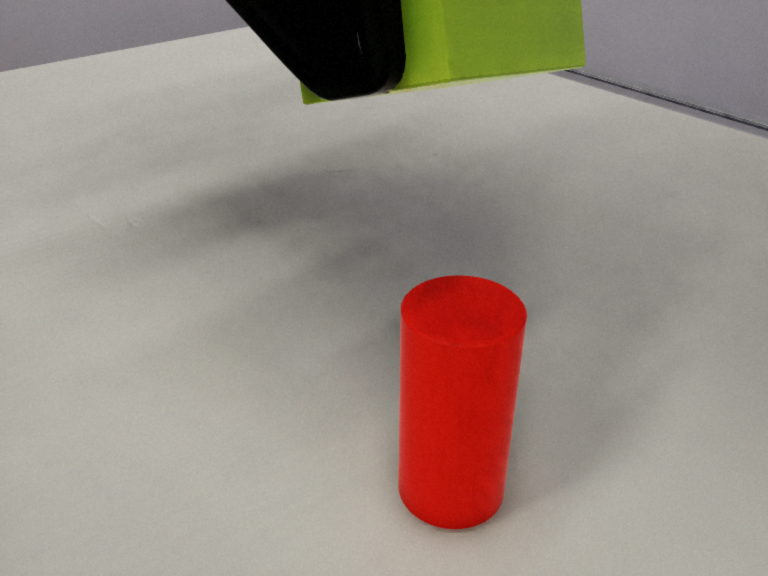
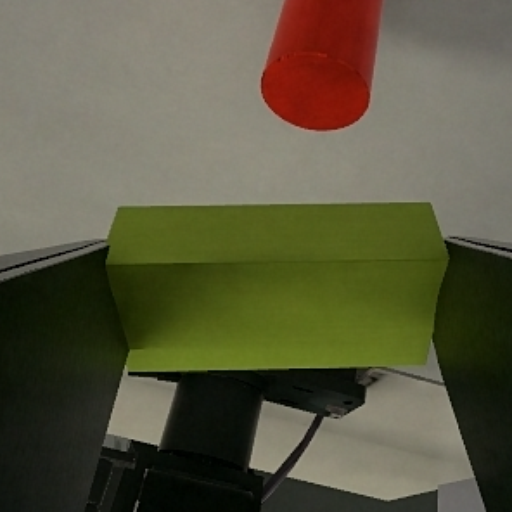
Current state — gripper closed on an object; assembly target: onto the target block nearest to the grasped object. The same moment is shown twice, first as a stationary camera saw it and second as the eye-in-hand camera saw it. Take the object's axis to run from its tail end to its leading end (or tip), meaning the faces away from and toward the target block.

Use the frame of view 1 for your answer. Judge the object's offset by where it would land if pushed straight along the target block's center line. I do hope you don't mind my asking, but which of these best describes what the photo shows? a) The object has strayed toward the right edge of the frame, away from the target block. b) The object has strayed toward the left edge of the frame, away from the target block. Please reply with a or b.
b

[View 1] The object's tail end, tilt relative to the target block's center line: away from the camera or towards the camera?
Away

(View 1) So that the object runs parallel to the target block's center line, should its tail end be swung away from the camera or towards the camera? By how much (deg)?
Towards, 18.3°

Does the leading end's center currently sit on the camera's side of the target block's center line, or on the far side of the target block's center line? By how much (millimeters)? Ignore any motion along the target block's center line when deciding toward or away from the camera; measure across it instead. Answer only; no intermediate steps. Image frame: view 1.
Far side, 1.9 mm

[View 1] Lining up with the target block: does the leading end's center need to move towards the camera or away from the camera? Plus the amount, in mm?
Towards, 1.9 mm

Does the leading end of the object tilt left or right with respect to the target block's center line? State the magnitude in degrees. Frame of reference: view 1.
Right, 10.0°

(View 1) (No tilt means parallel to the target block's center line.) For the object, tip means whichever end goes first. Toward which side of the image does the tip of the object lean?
Right
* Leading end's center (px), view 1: [458, 84]
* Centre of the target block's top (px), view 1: [463, 307]
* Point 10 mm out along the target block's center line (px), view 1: [466, 263]
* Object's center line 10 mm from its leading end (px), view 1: [451, 20]
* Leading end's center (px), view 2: [276, 260]
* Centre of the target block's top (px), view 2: [314, 95]
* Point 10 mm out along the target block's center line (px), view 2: [306, 129]
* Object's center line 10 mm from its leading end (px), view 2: [276, 304]
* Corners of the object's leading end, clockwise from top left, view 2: [117, 205], [431, 200], [412, 306], [141, 311]
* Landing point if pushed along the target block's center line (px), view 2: [315, 83]
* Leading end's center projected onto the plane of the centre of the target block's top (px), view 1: [446, 301]
